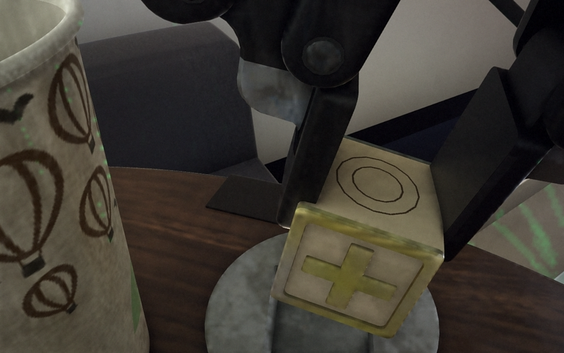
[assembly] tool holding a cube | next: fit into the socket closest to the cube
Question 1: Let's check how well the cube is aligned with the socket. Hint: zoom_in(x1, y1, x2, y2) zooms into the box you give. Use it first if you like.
zoom_in(160, 3, 510, 353)
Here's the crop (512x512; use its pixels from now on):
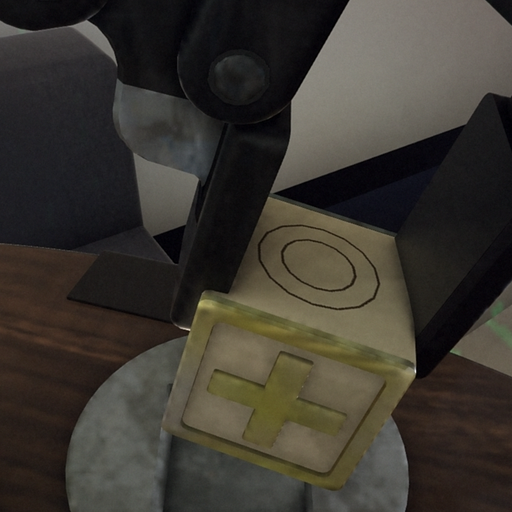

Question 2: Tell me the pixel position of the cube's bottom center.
(262, 389)

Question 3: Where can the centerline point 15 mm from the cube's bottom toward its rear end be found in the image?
(289, 330)

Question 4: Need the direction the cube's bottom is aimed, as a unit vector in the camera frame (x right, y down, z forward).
[-0.20, 0.76, 0.62]

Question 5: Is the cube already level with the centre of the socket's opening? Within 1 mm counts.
No

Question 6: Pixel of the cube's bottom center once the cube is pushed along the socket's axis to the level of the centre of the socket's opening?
(261, 491)

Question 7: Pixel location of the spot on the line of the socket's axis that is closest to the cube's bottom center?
(229, 344)

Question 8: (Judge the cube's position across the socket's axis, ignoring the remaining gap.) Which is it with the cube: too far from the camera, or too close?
Too close to the camera, 10.8 mm.

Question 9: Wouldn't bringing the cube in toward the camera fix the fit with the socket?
No

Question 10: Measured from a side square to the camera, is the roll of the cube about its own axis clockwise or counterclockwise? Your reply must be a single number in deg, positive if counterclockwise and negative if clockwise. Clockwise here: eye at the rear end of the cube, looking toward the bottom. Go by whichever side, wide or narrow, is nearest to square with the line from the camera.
9.1

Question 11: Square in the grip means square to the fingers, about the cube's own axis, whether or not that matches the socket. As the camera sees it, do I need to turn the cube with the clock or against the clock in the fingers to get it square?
against

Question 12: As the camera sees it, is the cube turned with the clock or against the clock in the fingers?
with

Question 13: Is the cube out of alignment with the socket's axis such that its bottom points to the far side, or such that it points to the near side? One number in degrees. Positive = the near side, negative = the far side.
-0.4

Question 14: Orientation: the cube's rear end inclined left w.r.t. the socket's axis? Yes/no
No

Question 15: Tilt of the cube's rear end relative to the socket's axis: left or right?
Right

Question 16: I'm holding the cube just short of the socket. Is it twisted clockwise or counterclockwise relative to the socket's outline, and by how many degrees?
Clockwise, 9.3 degrees.

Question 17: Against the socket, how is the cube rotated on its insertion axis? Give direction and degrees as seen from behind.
Clockwise 9.3°
